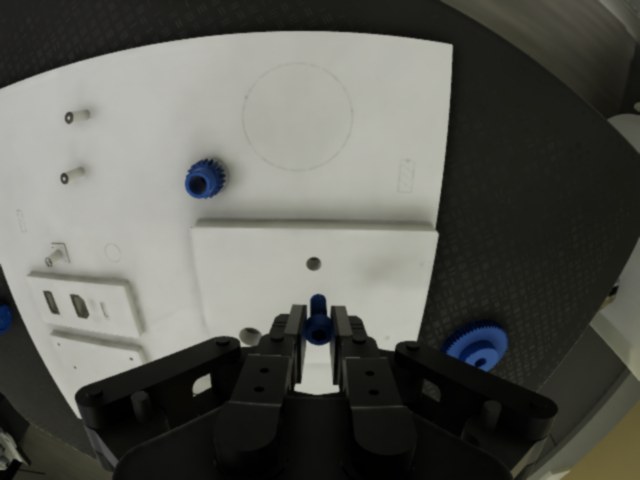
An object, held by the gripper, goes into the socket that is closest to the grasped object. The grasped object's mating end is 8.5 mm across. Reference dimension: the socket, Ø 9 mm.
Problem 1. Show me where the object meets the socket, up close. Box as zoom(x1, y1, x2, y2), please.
zoom(250, 230, 380, 360)
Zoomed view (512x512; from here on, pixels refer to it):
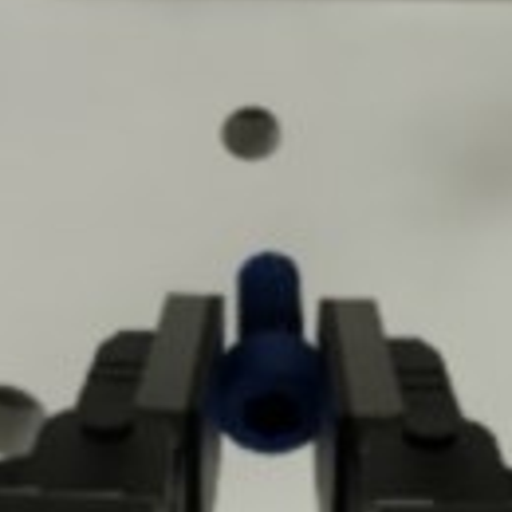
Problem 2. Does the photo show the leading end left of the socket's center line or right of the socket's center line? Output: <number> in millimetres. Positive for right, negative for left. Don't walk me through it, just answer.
2.6
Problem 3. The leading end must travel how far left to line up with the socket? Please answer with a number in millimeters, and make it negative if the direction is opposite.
2.6
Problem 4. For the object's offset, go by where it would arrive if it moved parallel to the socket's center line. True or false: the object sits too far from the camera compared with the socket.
True
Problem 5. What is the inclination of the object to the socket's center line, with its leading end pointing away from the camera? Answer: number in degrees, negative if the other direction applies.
0
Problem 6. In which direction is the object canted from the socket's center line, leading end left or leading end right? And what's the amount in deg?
1 degree left
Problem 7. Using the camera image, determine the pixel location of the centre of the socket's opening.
[251, 134]
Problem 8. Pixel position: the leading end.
[268, 275]
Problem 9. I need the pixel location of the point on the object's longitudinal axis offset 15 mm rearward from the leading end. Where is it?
[270, 343]
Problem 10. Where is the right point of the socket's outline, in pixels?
[281, 134]
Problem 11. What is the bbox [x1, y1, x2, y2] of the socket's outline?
[222, 107, 281, 160]
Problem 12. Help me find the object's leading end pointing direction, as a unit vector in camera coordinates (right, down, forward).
[-0.02, -0.40, 0.91]
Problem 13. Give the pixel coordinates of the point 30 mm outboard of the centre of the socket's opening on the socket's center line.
[249, 240]
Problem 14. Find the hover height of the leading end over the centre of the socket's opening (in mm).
32.0
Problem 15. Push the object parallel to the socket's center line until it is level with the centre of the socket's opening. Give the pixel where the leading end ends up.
[268, 158]
